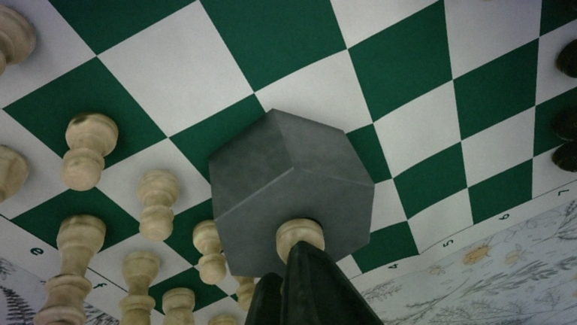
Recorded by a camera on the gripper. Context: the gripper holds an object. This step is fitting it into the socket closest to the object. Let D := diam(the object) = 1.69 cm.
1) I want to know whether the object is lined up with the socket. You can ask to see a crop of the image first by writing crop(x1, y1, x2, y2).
crop(250, 170, 360, 280)
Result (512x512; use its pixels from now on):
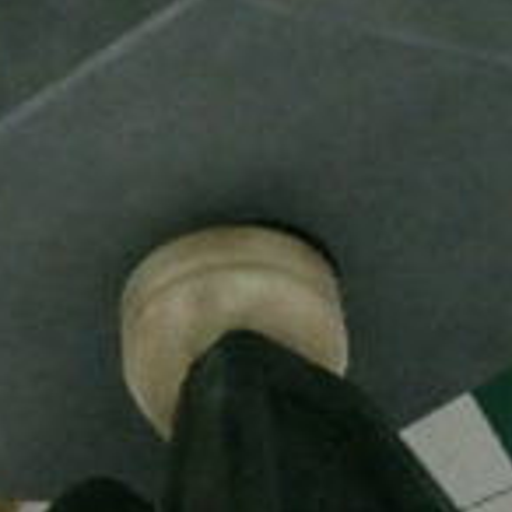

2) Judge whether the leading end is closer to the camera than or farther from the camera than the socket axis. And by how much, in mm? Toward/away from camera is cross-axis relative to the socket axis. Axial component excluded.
closer, 2 mm

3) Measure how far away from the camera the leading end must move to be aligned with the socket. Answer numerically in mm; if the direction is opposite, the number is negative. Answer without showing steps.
2

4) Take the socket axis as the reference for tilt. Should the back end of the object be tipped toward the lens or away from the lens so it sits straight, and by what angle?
Away from the lens, 7°

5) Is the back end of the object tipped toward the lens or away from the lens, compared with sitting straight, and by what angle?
Toward the lens, 7°

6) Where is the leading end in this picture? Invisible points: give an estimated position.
(229, 301)

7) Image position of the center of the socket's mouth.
(230, 297)

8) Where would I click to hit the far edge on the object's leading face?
(250, 373)

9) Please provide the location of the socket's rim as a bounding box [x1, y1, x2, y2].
[121, 220, 337, 369]

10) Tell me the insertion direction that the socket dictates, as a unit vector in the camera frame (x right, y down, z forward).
[-0.22, -0.63, 0.75]

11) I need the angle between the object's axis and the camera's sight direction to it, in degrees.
46°

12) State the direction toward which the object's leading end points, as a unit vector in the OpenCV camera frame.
[-0.05, -0.57, 0.82]

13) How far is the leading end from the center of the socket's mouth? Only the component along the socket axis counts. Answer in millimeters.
2 mm

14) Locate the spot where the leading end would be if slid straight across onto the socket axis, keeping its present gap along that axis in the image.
(237, 319)

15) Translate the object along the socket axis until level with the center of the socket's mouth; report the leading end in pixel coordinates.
(222, 279)
